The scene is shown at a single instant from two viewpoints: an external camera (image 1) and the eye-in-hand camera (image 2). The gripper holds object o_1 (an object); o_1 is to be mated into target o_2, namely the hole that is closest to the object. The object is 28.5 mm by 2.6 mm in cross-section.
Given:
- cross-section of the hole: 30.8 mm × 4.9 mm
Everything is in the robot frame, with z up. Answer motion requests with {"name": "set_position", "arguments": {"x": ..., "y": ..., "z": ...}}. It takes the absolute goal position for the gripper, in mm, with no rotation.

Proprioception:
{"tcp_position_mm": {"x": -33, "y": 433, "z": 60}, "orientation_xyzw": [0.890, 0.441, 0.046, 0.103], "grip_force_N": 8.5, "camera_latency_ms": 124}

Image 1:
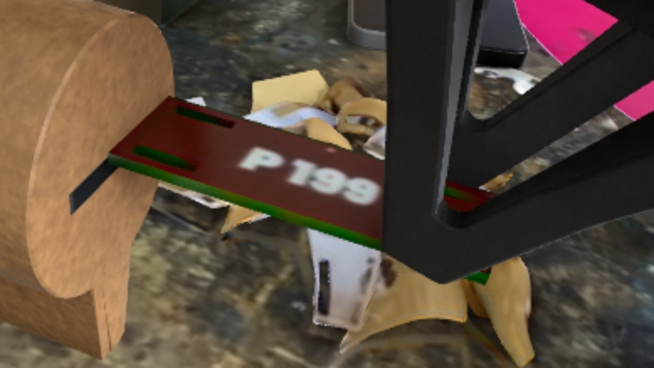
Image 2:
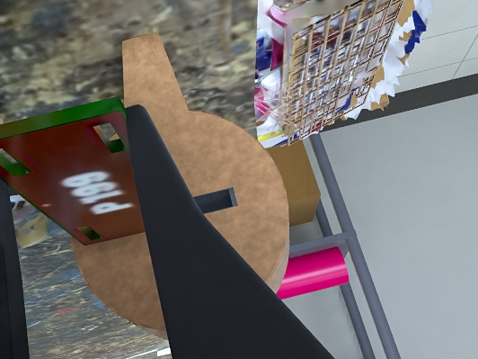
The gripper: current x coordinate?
-33 mm
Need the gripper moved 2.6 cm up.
{"name": "set_position", "arguments": {"x": -33, "y": 433, "z": 86}}
